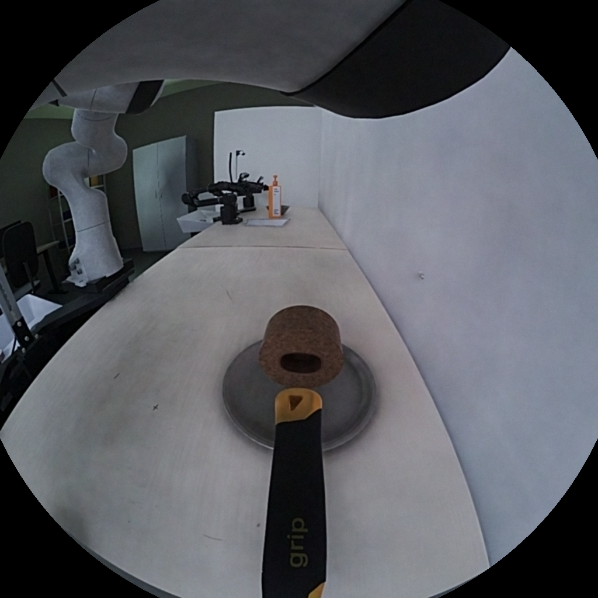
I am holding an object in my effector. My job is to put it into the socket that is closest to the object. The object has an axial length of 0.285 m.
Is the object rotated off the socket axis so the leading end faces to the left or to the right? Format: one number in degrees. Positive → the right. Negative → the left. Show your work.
Leading end at [298, 394]
50 mm back along its center line: [296, 447]
If it were straight, that would be at [294, 450]
The difference has a component of 1.8 px to the right
At about 1.49 px/mm, that's 1.8 / 1.49 = 1.2 mm
Its tail end leans asin(1.2 / 50) = 1° that way, so its leading end points to the left
=> -1
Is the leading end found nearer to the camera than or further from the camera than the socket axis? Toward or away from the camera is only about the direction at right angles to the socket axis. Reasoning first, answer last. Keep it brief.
Leading end at [298, 394], socket at [300, 363]
Gap along the axis ≈ 44.3 mm
Pushed straight in, it lands at [301, 358]
Its miss has a component of 5.5 px nearer to the camera
Scale that way ≈ 0.72 px/mm
Offset = 5.5 / 0.72 = 7.6 mm
=> Nearer
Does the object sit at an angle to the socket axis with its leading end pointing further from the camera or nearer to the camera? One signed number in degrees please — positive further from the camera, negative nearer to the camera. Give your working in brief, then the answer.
Leading end at [298, 394]
50 mm back along its center line: [296, 447]
If it were straight, that would be at [294, 450]
The difference has a component of 2.7 px nearer to the camera
At about 0.53 px/mm, that's 2.7 / 0.53 = 5.1 mm
Its tail end leans asin(5.1 / 50) = 6° that way, so its leading end points further from the camera
=> 6
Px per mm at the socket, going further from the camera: 0.7
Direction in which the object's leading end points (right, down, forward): [0.03, -0.40, 0.92]
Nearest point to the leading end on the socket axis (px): [298, 400]
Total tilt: 6°
